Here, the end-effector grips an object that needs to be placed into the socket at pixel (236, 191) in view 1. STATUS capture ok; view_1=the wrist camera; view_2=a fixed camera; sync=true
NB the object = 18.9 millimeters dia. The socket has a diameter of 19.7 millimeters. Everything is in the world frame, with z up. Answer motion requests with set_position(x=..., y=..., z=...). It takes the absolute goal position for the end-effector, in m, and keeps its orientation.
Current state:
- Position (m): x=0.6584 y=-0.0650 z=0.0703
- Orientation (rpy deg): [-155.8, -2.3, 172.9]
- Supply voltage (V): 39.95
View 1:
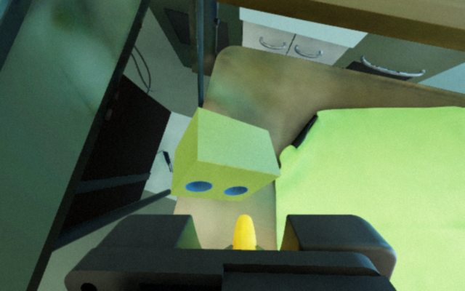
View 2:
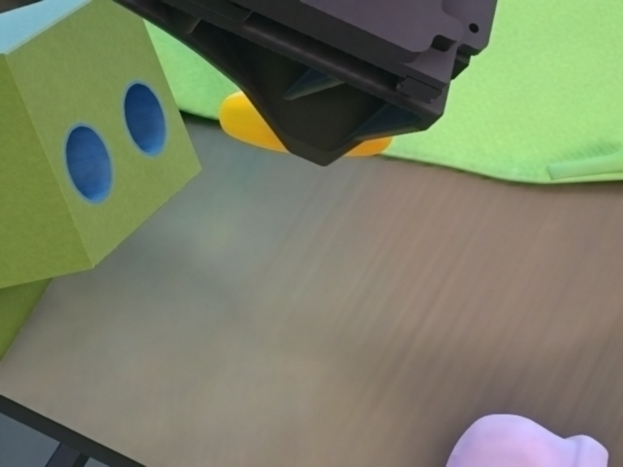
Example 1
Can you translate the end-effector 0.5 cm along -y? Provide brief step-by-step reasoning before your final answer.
Now at x=0.6584 y=-0.0650 z=0.0703
Move by x=0.0000 y=-0.0050 z=0.0000
x: 0.6584 + 0.0000 = 0.6584
y: -0.0650 - 0.0050 = -0.0700
z: 0.0703 + 0.0000 = 0.0703
So: set_position(x=0.6584, y=-0.0700, z=0.0703)
